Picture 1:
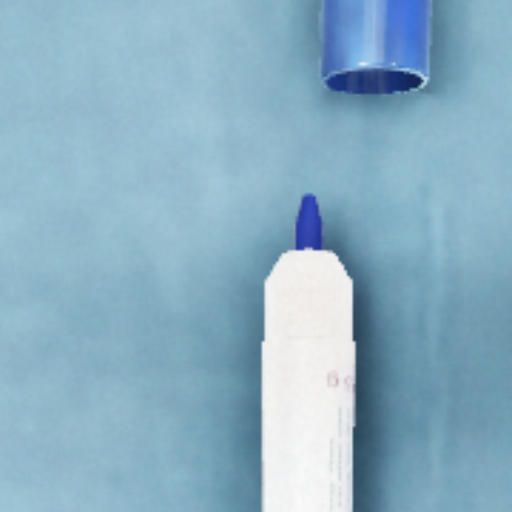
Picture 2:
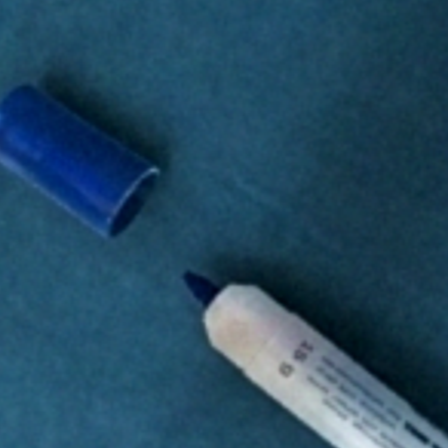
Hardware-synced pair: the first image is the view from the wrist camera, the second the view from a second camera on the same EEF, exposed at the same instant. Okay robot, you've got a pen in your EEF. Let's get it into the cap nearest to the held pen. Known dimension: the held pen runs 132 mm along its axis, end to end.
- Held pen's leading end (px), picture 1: (309, 196)
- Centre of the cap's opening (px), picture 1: (374, 82)
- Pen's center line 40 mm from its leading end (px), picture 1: (308, 475)
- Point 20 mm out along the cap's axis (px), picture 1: (370, 242)
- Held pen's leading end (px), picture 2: (184, 275)
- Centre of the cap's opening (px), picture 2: (133, 204)
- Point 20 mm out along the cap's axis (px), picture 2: (225, 266)
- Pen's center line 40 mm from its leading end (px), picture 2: (354, 411)
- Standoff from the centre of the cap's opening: 13.8 mm
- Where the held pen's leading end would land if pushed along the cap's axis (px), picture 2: (125, 234)
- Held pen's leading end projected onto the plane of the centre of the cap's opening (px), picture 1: (309, 85)

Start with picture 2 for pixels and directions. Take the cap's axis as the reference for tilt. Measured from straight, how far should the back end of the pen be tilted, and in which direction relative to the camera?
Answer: 5.1°, away from the camera

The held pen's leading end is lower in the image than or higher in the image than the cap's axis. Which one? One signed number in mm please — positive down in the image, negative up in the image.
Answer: 5.3

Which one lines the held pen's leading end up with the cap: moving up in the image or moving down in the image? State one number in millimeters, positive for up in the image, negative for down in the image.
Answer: 5.3

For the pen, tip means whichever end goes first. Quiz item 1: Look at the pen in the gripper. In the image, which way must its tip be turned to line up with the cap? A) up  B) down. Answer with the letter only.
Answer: B

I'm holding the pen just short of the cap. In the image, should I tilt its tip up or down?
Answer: Down

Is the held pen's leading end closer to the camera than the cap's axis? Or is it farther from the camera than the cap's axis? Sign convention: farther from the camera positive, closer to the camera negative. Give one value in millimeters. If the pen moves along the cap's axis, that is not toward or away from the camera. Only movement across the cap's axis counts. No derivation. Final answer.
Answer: 7.5

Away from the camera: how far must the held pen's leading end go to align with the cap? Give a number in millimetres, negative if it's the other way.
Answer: -7.5
